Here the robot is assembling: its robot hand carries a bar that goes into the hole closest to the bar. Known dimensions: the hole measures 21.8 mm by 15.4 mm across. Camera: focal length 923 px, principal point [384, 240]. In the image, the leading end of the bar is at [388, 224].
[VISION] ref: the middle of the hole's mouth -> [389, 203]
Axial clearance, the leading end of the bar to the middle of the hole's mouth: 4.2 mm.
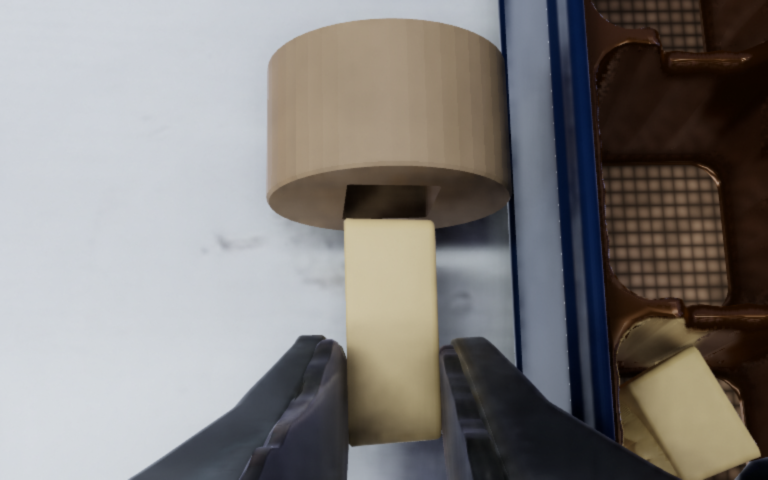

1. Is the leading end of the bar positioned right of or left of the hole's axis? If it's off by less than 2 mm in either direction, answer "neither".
neither

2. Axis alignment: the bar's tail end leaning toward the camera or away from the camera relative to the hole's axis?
away

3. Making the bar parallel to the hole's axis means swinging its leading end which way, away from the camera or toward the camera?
away

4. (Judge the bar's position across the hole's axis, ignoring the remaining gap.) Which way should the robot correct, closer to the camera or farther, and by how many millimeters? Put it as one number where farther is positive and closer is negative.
+2.1 mm

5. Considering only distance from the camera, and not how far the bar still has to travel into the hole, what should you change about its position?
Move it farther from the camera

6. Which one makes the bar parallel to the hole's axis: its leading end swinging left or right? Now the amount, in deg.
right, 0.7°

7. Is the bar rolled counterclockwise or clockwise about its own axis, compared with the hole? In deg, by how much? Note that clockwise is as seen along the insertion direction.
counterclockwise, 4.5°

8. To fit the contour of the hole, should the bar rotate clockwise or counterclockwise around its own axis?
clockwise

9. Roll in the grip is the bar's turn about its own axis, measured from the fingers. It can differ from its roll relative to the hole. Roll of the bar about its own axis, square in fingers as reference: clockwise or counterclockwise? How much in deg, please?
clockwise, 1.7°
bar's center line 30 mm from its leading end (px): [394, 404]
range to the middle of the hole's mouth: 15.9 cm
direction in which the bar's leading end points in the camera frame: [-0.03, -0.99, 0.11]
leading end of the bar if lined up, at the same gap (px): [389, 227]
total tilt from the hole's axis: 7.2°
